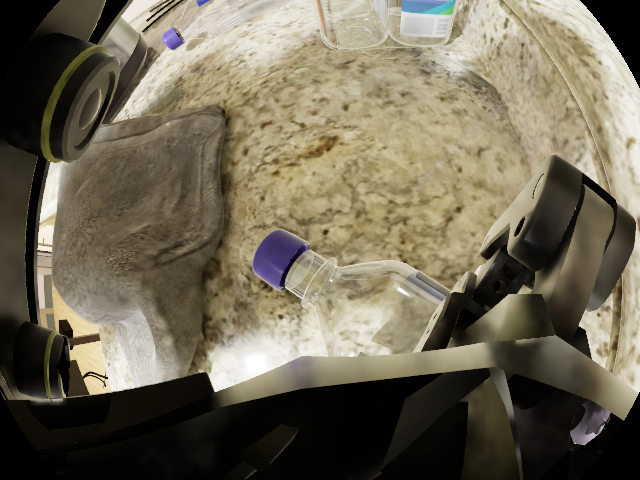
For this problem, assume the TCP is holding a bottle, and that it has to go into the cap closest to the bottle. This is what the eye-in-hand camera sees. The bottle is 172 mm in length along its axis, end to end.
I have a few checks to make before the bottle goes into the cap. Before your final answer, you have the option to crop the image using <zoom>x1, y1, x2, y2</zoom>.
<zoom>230, 240, 430, 440</zoom>
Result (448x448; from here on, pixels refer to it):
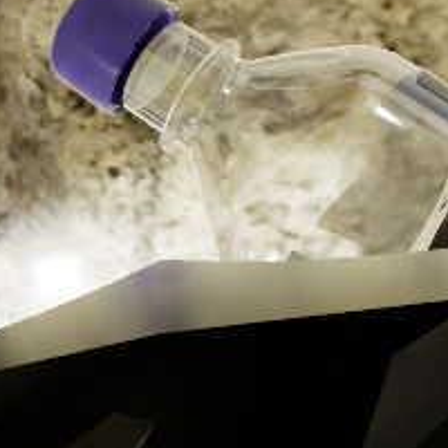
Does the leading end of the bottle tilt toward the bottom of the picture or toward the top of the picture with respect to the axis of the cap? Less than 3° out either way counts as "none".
none
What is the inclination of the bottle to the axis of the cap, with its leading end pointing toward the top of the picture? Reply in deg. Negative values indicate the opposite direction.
2
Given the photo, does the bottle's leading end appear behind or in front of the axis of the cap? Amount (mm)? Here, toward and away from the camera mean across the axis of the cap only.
Hard to tell from this view: somewhere between 5.0 mm in front and 5.0 mm behind. I'd look again from closer, or from another side.
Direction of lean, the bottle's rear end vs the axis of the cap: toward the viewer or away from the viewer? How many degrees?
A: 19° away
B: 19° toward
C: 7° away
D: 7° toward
D
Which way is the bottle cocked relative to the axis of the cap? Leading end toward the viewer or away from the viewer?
Away
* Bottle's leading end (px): (154, 66)
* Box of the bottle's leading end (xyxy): [122, 21, 184, 108]
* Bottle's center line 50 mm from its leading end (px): (329, 175)
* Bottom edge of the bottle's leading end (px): (127, 108)
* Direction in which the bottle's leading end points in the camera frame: [-0.82, -0.48, 0.32]
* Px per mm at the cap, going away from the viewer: 1.0
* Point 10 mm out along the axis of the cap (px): (179, 81)
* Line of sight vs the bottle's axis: 71°
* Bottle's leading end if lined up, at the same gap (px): (152, 66)
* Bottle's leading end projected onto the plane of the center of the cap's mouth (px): (146, 61)
